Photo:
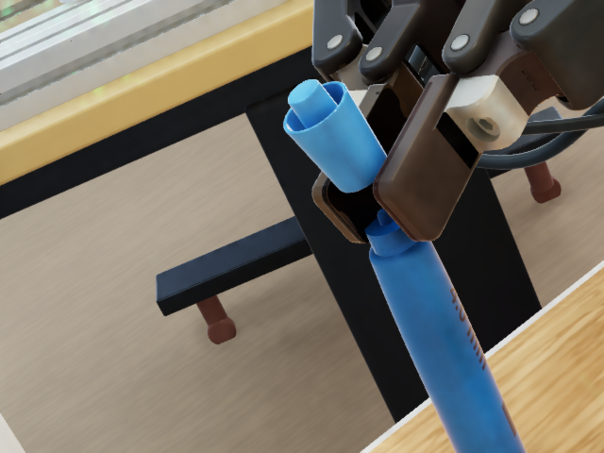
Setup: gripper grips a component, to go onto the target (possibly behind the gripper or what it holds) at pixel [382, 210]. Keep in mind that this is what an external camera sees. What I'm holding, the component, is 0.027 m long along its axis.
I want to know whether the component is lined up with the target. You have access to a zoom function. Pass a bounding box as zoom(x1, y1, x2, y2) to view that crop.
zoom(250, 60, 450, 260)
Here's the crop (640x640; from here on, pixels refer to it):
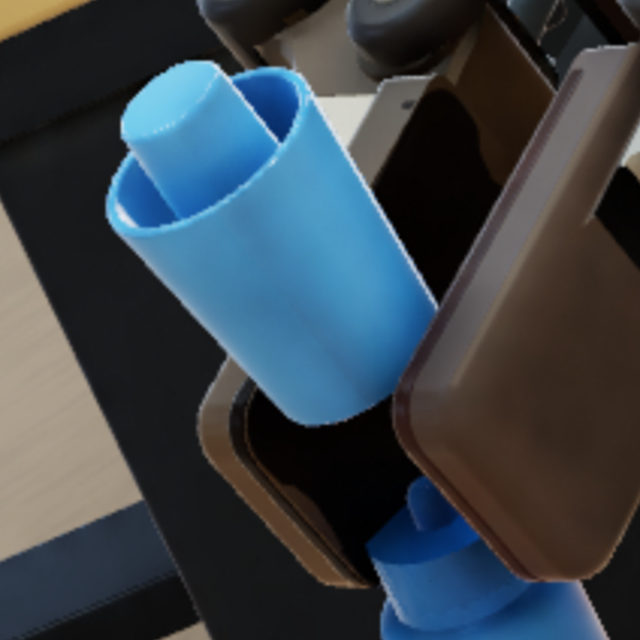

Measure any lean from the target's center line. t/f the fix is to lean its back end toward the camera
false

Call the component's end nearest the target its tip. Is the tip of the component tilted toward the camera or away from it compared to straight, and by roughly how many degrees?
Away from the camera, 5°

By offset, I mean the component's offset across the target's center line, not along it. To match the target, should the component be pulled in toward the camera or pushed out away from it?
Pushed out

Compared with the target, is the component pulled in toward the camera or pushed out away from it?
Pulled in

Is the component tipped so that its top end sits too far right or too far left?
left

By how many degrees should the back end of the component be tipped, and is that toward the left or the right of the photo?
11°, toward the right.
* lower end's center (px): (361, 359)
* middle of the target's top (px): (423, 482)
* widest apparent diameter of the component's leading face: 190 px
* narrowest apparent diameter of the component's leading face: 94 px
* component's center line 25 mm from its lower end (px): (185, 121)
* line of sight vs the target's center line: 63 deg
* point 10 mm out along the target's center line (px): (376, 376)
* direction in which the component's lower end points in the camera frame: [0.54, 0.68, 0.50]
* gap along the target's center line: 0.013 m
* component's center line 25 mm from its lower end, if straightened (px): (235, 79)
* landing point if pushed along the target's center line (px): (423, 498)
